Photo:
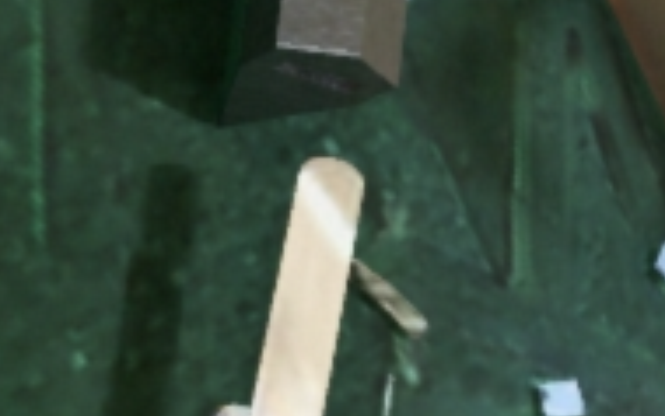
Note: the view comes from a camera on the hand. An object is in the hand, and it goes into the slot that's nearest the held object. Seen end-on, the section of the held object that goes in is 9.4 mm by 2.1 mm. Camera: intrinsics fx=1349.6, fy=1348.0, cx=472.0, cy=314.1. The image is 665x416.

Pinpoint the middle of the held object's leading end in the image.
(335, 161)
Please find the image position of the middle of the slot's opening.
(318, 77)
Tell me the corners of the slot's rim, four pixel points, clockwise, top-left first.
(272, 69), (288, 60), (363, 85), (347, 93)
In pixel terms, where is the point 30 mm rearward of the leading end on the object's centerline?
(290, 372)
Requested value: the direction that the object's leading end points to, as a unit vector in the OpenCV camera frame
[0.17, -0.95, 0.26]
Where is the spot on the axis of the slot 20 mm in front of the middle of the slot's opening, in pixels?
(301, 219)
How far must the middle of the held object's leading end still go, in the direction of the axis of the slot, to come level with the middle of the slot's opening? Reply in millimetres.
10.4 mm
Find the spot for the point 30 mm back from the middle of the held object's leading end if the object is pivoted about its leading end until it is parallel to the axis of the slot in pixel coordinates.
(309, 377)
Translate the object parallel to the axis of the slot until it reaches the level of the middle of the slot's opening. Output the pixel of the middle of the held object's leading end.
(343, 88)
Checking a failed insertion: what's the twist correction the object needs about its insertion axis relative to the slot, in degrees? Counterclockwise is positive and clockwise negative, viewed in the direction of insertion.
-23°
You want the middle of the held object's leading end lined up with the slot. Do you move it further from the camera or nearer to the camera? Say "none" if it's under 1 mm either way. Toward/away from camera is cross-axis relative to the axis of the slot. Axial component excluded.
nearer
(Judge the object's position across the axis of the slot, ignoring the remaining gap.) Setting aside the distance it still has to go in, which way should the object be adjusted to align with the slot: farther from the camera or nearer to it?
Nearer
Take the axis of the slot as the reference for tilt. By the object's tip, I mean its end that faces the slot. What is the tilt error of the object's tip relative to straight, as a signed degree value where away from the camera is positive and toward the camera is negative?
+3°
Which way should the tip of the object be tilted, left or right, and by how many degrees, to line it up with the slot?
Left, 5 degrees
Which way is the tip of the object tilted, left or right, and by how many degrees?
Right, 5 degrees
